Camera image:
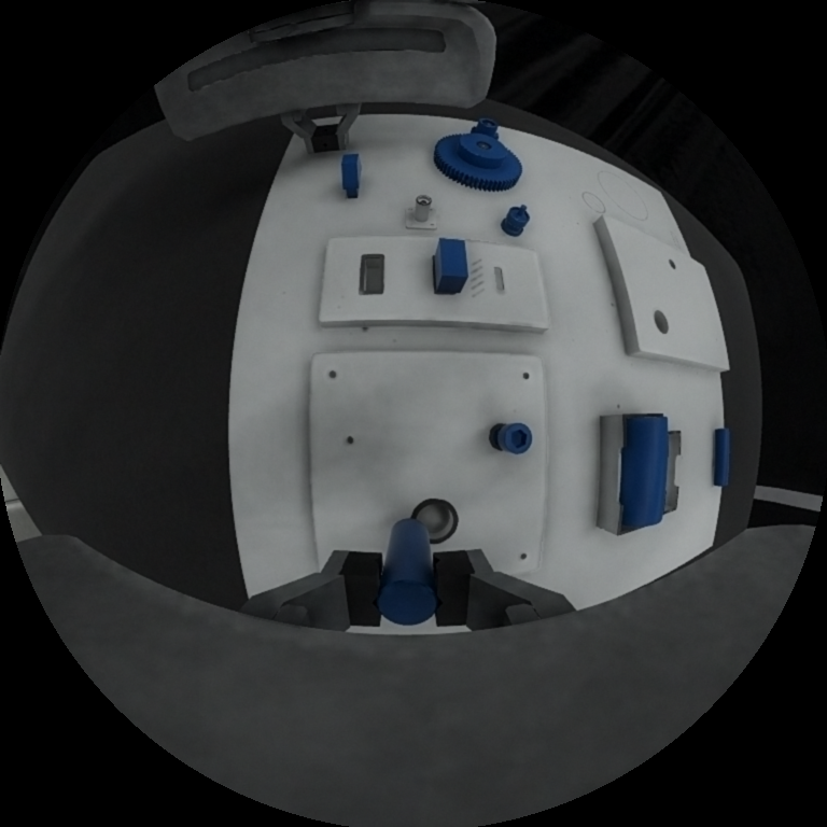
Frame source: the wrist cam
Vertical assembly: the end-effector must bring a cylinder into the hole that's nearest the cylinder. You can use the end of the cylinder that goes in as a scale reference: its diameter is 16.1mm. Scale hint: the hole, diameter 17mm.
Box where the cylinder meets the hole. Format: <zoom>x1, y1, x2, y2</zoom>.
<zoom>340, 470, 490, 620</zoom>
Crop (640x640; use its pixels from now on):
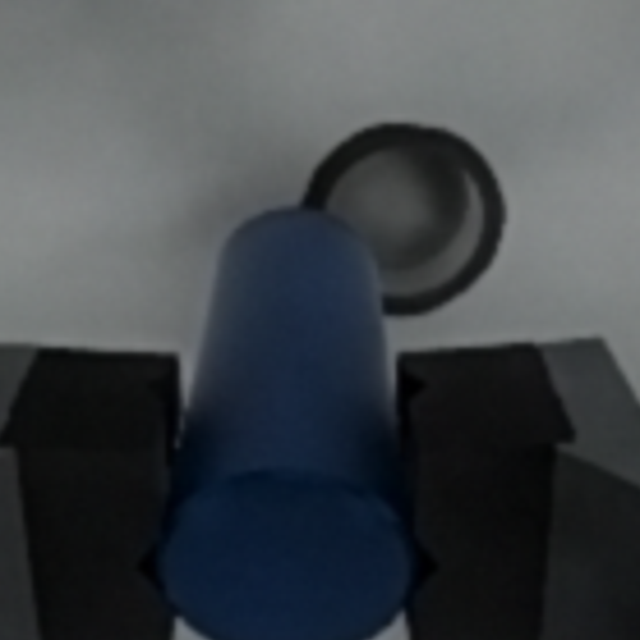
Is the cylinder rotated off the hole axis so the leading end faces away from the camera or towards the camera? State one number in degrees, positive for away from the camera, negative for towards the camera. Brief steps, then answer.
If it were straight, the cylinder would be seen about 21° from end-on
It's seen about 22° from end-on
Its tail end leans 22 - 21 = 1° away from the camera, so its leading end points towards the camera
Answer: -1
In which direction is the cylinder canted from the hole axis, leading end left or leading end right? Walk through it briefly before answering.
Leading end at (295, 279)
30 mm back along its center line: (291, 422)
If it were straight, that would be at (319, 413)
The difference has a component of 29.4 px left
At about 13.19 px/mm, that's 29.4 / 13.19 = 2.2 mm
Its tail end leans asin(2.2 / 30) = 4° that way, so its leading end points right
Answer: right
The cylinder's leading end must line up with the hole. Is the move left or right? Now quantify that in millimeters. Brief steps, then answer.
Leading end at (295, 279), hole at (403, 222)
Gap along the axis ≈ 8.7 mm
Pushed straight in, it lands at (291, 251)
Its miss has a component of 116.2 px left
Scale that way ≈ 9.51 px/mm
Offset = 116.2 / 9.51 = 12.2 mm
Answer: 12.2 mm right
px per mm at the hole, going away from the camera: 8.7
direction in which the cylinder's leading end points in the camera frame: [0.00, 0.04, 1.00]
